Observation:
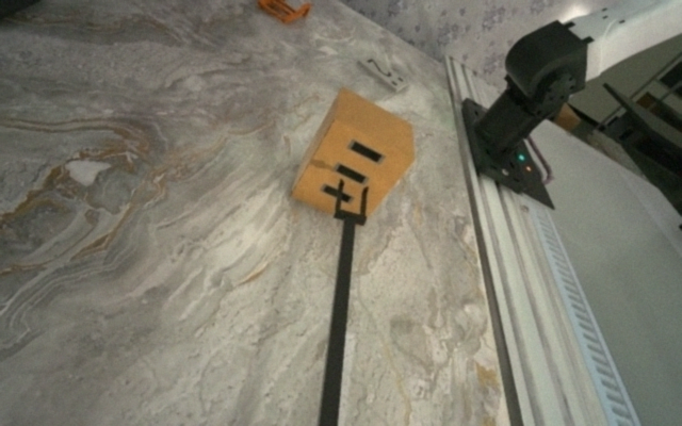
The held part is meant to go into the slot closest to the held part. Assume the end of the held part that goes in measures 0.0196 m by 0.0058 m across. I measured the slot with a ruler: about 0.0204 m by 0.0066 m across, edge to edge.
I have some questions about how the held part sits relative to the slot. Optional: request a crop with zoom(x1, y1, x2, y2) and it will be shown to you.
zoom(280, 140, 410, 270)
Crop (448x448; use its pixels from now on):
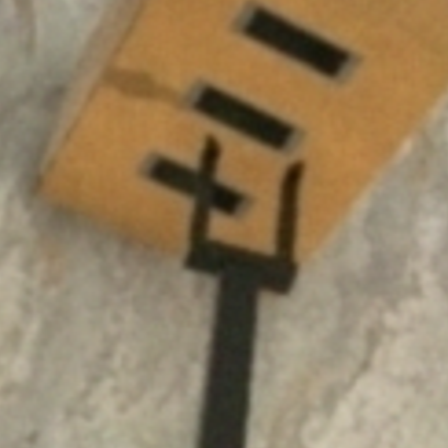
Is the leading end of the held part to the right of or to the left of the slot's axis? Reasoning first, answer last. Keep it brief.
Leading end at (252, 157), slot at (244, 118)
Gap along the axis ≈ 11.1 mm
Pushed straight in, it lands at (256, 123)
Its miss has a component of 12.6 px right
Scale that way ≈ 4.99 px/mm
Offset = 12.6 / 4.99 = 2.5 mm
Final answer: Right
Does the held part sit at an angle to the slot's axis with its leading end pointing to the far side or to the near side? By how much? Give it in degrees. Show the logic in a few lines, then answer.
If it were straight, the held part would be seen about 38° from end-on
It's seen about 36° from end-on
Its rear end leans 38 - 36 = 2° to the near side, so its leading end points to the far side
Final answer: Far side, 2°
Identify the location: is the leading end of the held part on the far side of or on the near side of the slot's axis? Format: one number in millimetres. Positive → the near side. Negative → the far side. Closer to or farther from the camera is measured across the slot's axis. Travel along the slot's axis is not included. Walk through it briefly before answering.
Leading end at (252, 157), slot at (244, 118)
Gap along the axis ≈ 11.1 mm
Pushed straight in, it lands at (256, 123)
Its miss has a component of 3.8 px to the far side
Scale that way ≈ 4.0 px/mm
Offset = 3.8 / 4.0 = 1.0 mm
Final answer: -1.0
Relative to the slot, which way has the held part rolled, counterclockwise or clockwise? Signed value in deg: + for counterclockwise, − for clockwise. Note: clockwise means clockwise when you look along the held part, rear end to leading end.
11
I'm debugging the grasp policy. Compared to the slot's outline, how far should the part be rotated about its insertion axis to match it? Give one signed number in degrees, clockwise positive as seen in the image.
11°
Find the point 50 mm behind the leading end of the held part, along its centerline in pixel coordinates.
(232, 335)
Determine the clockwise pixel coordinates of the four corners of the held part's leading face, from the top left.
(207, 131), (304, 160), (295, 182), (199, 154)
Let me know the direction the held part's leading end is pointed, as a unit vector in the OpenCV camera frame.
[0.09, -0.65, 0.76]
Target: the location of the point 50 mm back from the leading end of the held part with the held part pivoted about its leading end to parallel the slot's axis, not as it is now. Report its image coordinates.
(228, 340)
